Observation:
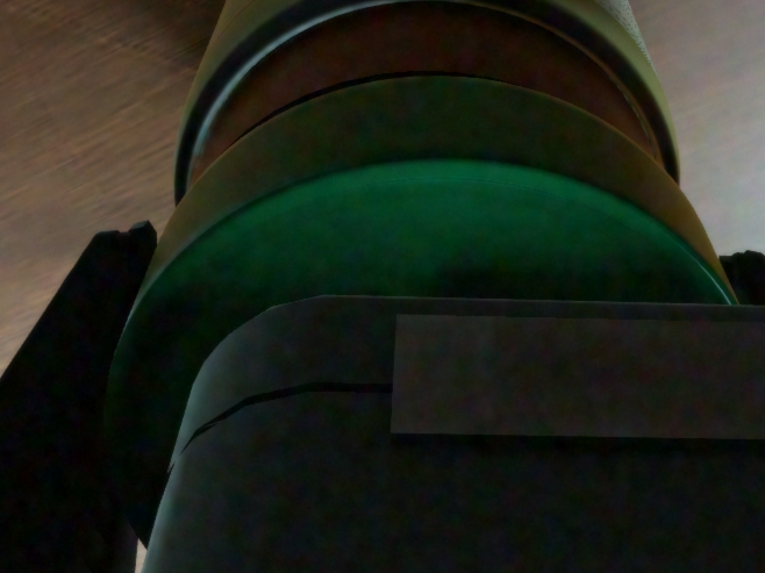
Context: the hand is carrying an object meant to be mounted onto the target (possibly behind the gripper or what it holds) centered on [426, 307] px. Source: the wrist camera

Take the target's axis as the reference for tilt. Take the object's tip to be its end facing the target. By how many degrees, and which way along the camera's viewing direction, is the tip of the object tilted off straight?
4° away from the camera
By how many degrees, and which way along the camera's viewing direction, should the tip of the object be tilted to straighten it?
4° toward the camera
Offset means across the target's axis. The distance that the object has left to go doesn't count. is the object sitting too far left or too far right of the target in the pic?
too far right
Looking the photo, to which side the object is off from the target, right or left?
Right
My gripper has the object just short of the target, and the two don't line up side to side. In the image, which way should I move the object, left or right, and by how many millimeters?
Left, 0.9 mm
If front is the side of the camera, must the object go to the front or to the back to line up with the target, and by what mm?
To the front, 3.5 mm.
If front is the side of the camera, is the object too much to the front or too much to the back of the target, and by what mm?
Too much to the back, 3.5 mm.
